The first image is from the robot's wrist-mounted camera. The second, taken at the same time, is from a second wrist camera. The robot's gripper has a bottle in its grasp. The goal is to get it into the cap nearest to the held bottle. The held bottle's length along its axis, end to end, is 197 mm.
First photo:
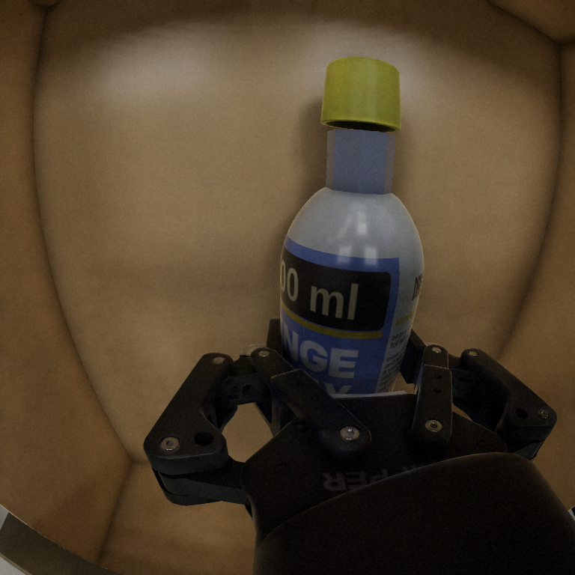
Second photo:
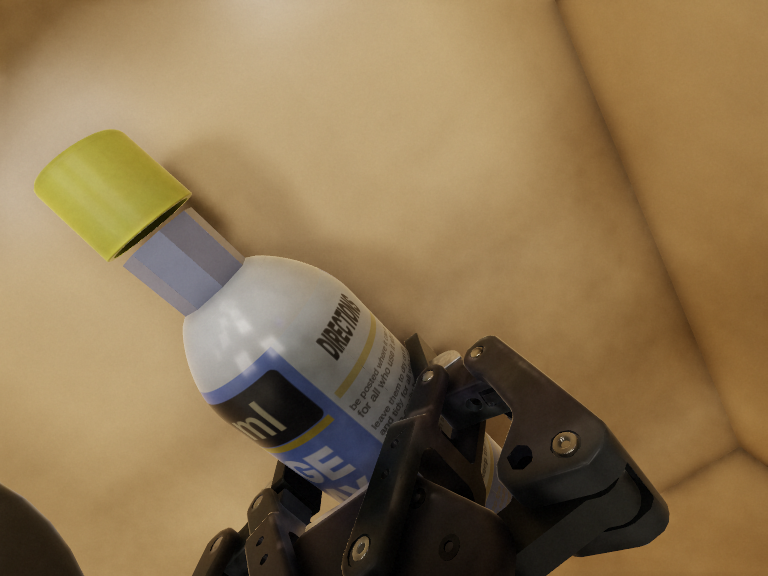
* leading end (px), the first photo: (361, 133)
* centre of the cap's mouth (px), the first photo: (360, 126)
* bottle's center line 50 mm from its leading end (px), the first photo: (354, 246)
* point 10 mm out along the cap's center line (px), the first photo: (359, 149)
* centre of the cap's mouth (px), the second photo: (152, 227)
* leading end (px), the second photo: (158, 235)
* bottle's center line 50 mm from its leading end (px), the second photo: (269, 333)
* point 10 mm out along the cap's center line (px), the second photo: (176, 249)
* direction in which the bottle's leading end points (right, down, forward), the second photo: [-0.62, -0.69, -0.38]
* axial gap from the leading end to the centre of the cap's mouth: 3.1 mm
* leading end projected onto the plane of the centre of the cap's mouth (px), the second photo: (150, 228)
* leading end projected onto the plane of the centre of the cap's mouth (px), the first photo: (361, 126)

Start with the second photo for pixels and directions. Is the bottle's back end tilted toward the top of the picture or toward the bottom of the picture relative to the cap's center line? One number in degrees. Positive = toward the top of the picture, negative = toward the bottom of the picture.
1

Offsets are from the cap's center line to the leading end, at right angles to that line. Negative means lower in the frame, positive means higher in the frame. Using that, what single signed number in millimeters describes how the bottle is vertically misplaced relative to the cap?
-0.6 mm

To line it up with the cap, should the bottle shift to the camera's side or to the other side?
the other side

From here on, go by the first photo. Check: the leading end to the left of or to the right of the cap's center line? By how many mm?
right, 0.5 mm

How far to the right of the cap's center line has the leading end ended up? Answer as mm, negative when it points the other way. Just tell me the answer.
0.5
